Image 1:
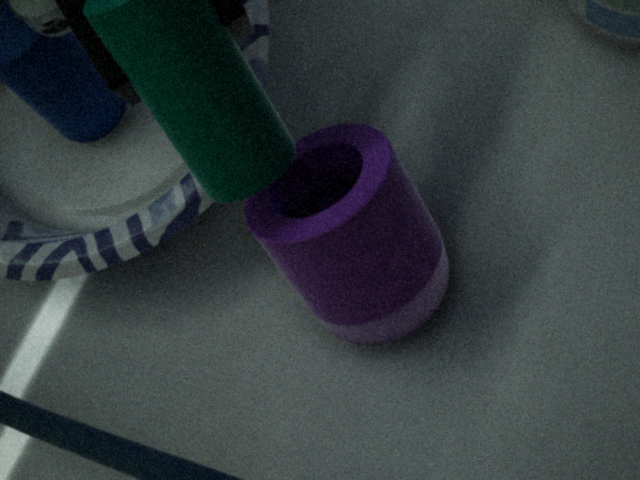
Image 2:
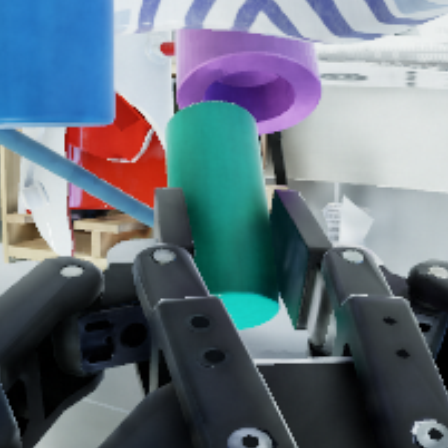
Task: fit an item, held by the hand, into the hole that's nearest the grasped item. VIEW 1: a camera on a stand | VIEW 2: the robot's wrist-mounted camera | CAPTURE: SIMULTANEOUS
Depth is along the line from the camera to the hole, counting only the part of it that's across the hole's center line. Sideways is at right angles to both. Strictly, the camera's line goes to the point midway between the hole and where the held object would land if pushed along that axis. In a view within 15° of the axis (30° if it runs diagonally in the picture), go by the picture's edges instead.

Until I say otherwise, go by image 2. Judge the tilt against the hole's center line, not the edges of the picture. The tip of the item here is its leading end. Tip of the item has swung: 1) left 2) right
1

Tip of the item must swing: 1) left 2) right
2

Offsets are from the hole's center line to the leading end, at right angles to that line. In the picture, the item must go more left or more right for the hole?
More right

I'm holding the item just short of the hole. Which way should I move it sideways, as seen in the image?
Right.

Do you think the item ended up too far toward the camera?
Yes

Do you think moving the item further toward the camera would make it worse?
Yes

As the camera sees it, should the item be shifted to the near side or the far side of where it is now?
the far side

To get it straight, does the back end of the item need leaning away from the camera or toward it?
Away from the camera

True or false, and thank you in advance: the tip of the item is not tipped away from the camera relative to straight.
False
